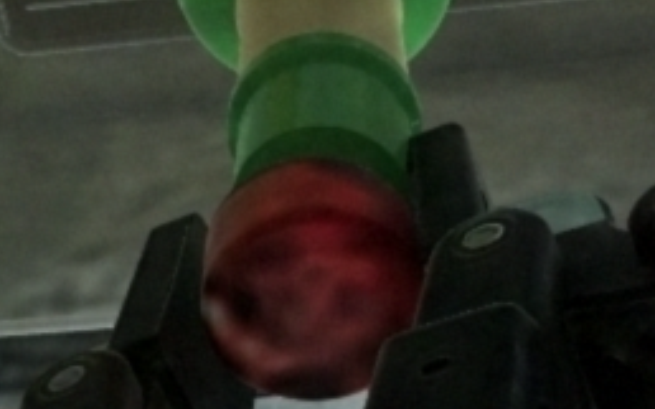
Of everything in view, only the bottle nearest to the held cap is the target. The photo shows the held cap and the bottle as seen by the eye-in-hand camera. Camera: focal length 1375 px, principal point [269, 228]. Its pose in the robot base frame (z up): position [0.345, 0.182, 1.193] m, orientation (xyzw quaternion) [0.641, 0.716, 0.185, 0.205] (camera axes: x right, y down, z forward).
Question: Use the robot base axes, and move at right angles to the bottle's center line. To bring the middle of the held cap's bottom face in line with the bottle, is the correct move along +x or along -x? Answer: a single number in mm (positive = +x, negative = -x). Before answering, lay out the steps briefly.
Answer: Move right ≈ 0.9 mm, along [-0.07, 1.00, 0.00]
Move farther from the camera ≈ -1.8 mm, along [1.00, 0.07, 0.00]
x: 0.9 × -0.07 + -1.8 × 1.0 = -1.9 mm
=> -1.9
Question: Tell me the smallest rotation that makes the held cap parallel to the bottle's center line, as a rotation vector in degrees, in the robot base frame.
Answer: [4, 3, 0]
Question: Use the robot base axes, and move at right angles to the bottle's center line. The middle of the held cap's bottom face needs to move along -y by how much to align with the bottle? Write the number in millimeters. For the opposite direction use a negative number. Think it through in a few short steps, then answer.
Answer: Move right ≈ 0.9 mm, along [-0.07, 1.00, 0.00]
Move farther from the camera ≈ -1.8 mm, along [1.00, 0.07, 0.00]
y: 0.9 × 1.0 + -1.8 × 0.07 = 0.8 mm
=> -0.8
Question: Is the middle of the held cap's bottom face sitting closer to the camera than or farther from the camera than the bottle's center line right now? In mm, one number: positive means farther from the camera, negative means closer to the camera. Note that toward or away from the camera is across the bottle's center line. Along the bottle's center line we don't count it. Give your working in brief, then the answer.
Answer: Leading end at [312, 252], bottle at [321, 206]
Gap along the axis ≈ 7.2 mm
Pushed straight on, it lands at [313, 219]
Its miss has a component of 13.0 px farther from the camera
Scale that way ≈ 7.26 px/mm
Offset = 13.0 / 7.26 = 1.8 mm
=> 1.8
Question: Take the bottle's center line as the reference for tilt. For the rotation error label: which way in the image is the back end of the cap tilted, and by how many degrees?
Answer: Right, 4°
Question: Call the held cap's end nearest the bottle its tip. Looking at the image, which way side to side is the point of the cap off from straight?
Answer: Left
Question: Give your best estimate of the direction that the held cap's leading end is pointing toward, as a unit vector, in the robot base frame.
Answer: [0.05, -0.08, -1.00]
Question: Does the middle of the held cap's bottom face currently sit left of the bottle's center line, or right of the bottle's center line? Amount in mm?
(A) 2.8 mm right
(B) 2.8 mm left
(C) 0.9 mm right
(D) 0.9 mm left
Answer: D
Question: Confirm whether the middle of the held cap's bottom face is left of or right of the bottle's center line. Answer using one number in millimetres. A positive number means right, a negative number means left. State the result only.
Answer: -0.9
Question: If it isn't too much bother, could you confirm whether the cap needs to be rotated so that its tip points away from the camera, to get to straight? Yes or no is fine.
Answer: No
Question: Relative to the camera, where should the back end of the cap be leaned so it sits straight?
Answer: Away from the camera
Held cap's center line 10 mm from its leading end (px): [316, 299]
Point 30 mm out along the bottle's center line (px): [314, 362]
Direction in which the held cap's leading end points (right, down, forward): [-0.02, -0.49, 0.87]
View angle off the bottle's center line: 31 degrees
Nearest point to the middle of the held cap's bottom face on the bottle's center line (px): [320, 239]
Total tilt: 5 degrees
